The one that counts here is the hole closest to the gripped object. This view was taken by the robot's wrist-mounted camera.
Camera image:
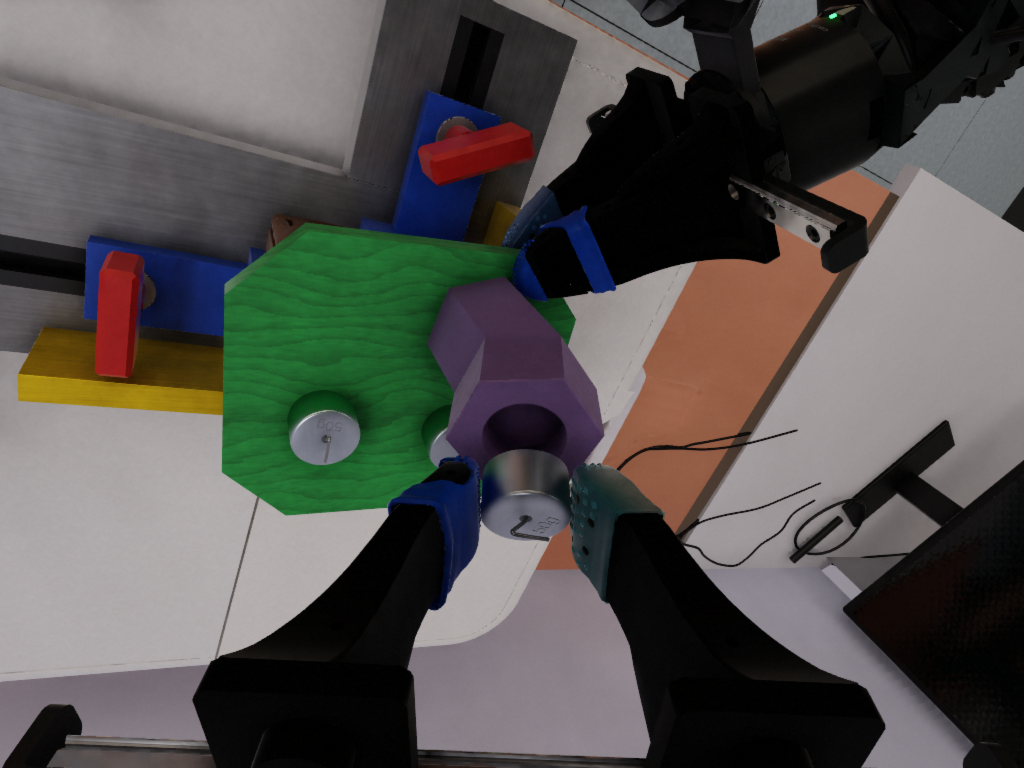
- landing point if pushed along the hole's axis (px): (526, 450)
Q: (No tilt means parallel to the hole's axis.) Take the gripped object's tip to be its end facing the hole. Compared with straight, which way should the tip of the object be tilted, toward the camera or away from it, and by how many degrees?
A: Away from the camera, 13°
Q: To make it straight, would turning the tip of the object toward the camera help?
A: No
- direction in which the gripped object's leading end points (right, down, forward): [0.02, -0.72, 0.69]
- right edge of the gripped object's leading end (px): (568, 474)
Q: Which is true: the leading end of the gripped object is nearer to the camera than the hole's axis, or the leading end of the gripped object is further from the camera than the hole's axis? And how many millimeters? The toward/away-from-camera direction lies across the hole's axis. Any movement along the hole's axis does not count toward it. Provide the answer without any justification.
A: 5 mm further
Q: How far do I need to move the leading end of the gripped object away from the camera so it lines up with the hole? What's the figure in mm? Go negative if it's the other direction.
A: -5
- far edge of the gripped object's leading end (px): (525, 497)
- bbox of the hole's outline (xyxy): [482, 403, 567, 471]
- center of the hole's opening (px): (524, 438)
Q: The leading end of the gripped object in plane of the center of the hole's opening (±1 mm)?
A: no
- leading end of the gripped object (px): (525, 473)
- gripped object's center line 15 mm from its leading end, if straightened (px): (525, 511)
